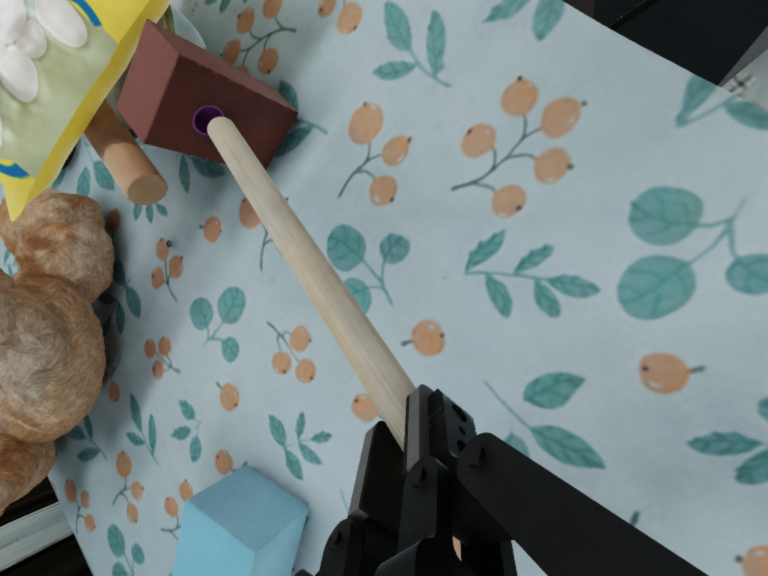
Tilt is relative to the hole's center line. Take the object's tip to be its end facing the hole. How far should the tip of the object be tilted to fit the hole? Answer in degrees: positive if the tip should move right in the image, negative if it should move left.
-5°

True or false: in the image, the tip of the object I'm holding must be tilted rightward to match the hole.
False

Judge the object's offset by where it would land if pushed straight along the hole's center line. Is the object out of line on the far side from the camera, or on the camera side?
On the camera side, 6.2 mm.

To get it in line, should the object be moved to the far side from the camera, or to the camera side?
To the far side from the camera, 6.2 mm.

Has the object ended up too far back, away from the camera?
No

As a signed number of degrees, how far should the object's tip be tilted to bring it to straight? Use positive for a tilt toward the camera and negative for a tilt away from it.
+9°

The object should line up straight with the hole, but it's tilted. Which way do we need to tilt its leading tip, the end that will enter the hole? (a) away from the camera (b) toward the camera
b

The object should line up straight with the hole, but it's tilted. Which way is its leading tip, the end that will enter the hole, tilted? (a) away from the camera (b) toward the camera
a
